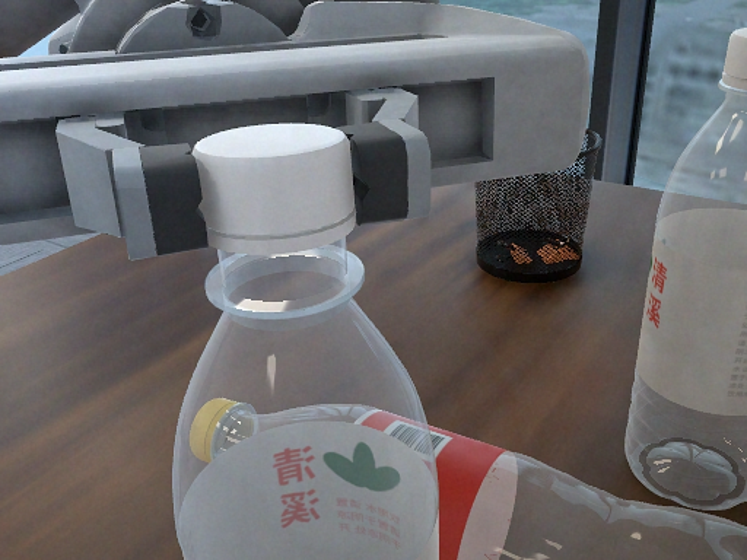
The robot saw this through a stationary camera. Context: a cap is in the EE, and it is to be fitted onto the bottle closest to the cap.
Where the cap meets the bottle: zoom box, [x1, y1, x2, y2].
[130, 80, 390, 340]
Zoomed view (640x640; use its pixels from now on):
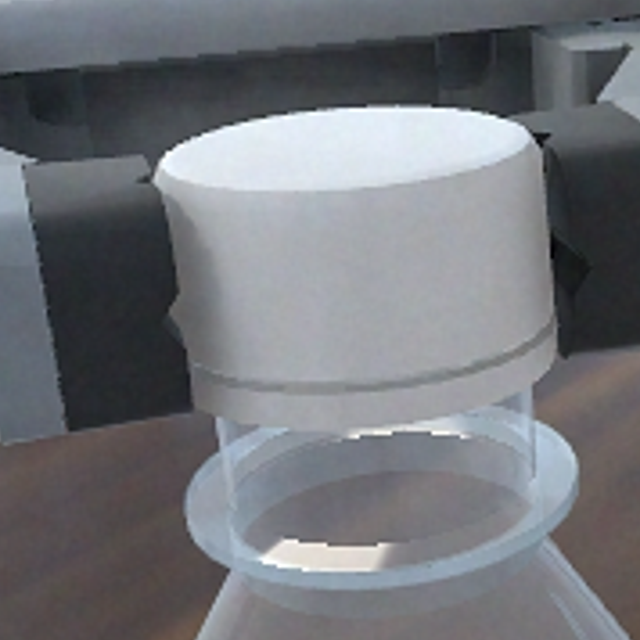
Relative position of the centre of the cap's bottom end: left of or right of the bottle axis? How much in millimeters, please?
0.2 mm left
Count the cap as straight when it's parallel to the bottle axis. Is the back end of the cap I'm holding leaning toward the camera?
No.
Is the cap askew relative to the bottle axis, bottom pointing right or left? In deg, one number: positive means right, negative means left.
0
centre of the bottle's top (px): (382, 470)
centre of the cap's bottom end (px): (368, 363)
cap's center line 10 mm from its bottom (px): (357, 245)
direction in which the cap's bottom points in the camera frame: [0.04, 0.92, 0.39]
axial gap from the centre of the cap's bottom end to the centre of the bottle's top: 9.9 mm
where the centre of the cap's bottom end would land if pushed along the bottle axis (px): (380, 470)
